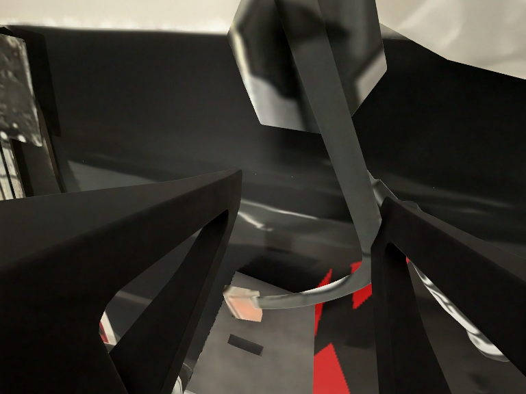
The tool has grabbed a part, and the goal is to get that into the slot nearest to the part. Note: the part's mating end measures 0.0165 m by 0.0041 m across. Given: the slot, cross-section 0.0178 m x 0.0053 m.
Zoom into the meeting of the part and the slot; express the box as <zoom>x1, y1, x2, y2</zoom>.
<zoom>170, 220, 340, 390</zoom>
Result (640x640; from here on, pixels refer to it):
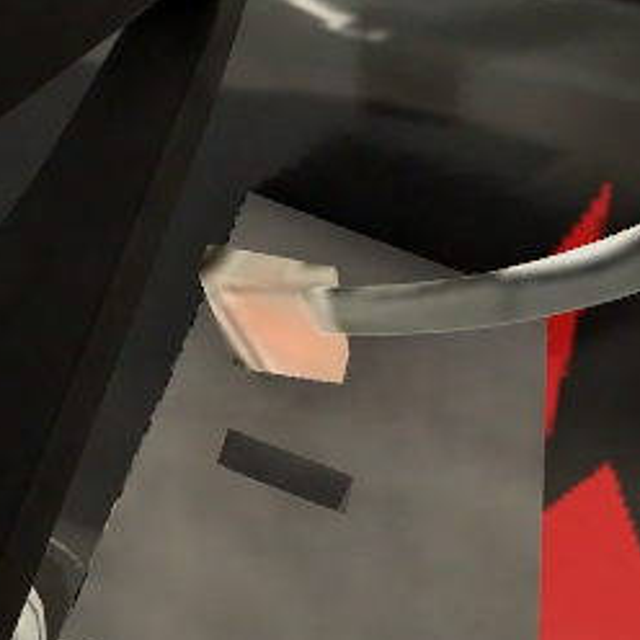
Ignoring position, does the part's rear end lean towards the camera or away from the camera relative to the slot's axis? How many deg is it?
10° towards
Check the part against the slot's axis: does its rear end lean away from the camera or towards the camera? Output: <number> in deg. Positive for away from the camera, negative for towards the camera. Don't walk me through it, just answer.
-10
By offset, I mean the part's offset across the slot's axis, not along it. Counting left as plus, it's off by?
5.8 mm
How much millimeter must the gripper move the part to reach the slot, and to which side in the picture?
5.8 mm to the right
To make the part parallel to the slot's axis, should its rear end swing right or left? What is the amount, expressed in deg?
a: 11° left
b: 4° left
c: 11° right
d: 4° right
c
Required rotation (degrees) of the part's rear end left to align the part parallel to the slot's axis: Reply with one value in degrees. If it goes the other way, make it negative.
-11
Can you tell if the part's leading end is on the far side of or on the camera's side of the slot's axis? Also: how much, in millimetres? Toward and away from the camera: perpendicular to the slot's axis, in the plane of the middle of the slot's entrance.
3.9 mm to the far side
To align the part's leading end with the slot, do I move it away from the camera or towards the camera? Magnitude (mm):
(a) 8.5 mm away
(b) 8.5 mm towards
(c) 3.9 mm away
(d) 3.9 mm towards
d
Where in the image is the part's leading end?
[282, 363]
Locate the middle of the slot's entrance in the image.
[285, 470]
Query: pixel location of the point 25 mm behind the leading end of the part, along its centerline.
[285, 241]
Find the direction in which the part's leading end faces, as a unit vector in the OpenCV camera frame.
[-0.06, 0.82, 0.57]
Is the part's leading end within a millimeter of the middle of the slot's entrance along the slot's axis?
no
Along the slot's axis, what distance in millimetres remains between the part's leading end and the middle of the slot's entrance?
13.4 mm
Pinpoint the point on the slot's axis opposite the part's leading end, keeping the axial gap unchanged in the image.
[313, 408]
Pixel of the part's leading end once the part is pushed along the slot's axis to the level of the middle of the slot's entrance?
[257, 425]
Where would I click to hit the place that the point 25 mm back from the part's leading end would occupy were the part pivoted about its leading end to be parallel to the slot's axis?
[336, 229]
